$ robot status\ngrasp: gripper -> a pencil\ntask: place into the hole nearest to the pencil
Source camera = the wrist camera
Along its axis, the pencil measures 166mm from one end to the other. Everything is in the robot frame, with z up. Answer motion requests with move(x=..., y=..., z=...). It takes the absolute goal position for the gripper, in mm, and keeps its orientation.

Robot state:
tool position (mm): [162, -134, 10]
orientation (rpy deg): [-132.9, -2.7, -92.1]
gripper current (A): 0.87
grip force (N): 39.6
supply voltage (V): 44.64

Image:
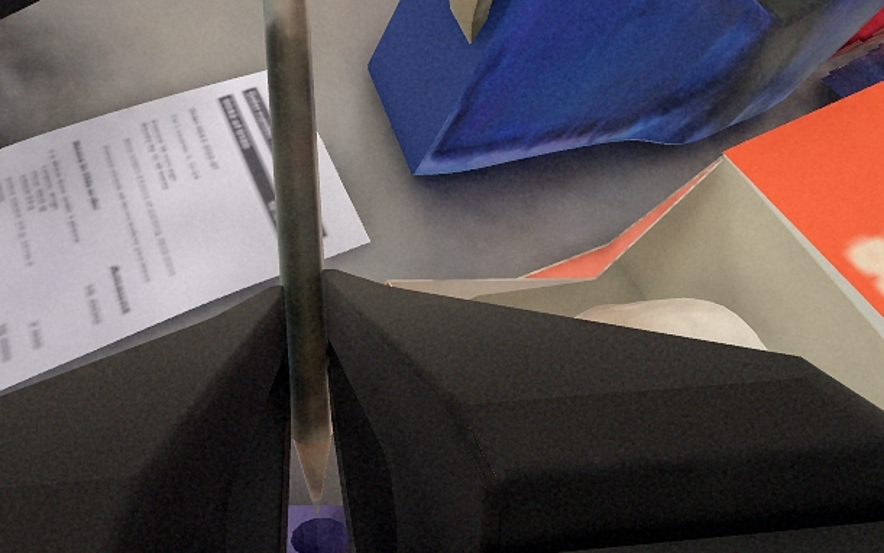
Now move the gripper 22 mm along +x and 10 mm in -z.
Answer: move(x=184, y=-134, z=0)
